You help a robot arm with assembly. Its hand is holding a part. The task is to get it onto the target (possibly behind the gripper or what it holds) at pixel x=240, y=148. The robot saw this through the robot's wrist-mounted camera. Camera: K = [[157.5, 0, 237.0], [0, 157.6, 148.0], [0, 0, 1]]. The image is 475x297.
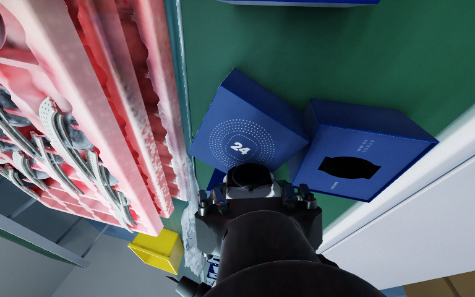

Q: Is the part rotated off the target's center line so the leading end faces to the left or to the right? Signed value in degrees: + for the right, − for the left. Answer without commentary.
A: -13
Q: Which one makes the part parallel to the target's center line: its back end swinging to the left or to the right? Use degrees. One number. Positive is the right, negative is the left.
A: -13
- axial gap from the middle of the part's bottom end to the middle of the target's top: 7.1 mm
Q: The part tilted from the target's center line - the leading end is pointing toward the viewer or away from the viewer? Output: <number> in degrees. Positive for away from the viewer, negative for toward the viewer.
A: 3
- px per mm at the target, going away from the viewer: 0.5
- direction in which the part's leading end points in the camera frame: [-0.03, -0.63, 0.78]
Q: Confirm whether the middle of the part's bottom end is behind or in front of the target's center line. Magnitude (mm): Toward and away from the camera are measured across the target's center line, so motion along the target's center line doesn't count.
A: behind, 19.4 mm
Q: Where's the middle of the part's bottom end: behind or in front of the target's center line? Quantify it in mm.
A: behind, 19.4 mm
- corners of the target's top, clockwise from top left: (219,84), (310,142), (253,188), (186,153)
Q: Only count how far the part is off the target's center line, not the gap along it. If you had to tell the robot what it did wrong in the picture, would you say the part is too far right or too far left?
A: I'd say it's too far right.
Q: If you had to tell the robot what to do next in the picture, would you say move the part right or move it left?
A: I'd say move it left.
